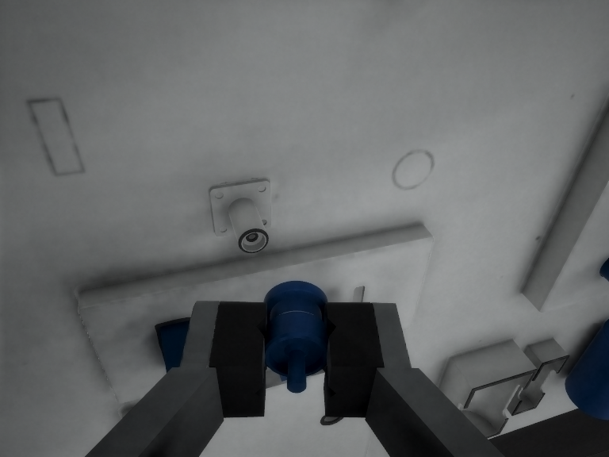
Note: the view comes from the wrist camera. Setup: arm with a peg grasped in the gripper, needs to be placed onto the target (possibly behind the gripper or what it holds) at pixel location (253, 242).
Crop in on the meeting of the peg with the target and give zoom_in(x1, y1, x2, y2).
zoom_in(140, 187, 410, 457)
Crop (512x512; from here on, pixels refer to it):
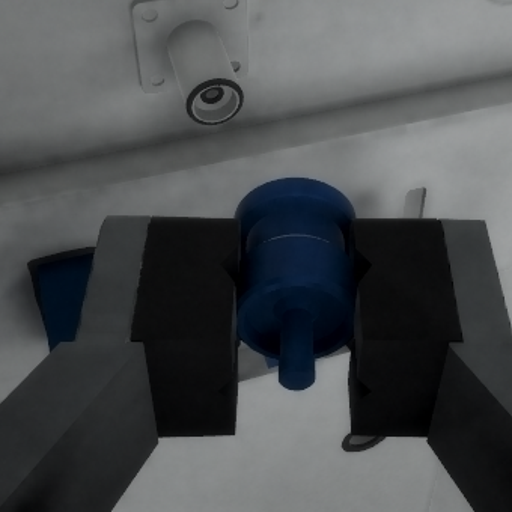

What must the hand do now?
Swing the peg's tail end 15.3 deg right and 8.4 deg away from the camera, pivoting on its leading end. Shift the peg 0.4 cm left and 0.1 cm away from the camera. Then slide it straight on.
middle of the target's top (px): [215, 104]
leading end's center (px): [295, 220]
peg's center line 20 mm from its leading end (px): [296, 361]
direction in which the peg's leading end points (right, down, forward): [-0.02, -0.57, 0.82]
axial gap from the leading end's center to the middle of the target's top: 2.6 cm
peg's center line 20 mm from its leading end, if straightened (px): [352, 362]
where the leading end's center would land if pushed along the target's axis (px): [240, 86]
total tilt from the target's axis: 17.4 deg
